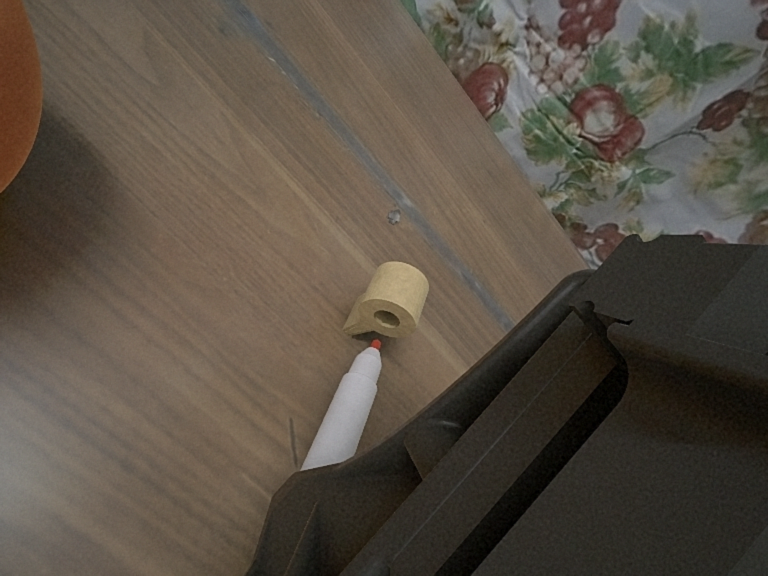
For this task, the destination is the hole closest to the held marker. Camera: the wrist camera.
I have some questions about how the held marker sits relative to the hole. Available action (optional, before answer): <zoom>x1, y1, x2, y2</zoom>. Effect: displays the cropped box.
<zoom>290, 300, 450, 460</zoom>
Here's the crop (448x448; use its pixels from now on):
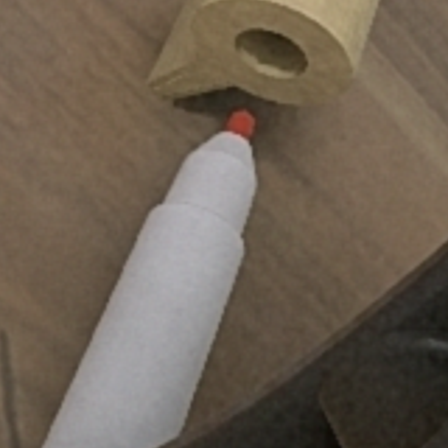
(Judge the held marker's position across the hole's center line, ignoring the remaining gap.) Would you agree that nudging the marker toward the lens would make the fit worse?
No
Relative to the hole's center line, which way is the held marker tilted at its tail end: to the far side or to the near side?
near side
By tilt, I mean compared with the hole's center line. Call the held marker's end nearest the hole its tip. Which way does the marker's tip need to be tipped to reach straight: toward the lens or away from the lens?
Toward the lens, by 9°.
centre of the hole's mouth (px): (270, 54)
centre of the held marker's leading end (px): (246, 111)
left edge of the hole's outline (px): (234, 39)
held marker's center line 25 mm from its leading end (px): (200, 224)
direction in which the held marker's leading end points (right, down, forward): [0.28, -0.62, 0.73]
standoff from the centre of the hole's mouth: 12.1 mm
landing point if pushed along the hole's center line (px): (267, 59)
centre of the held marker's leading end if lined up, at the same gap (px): (249, 106)
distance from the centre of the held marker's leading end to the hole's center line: 2.2 mm
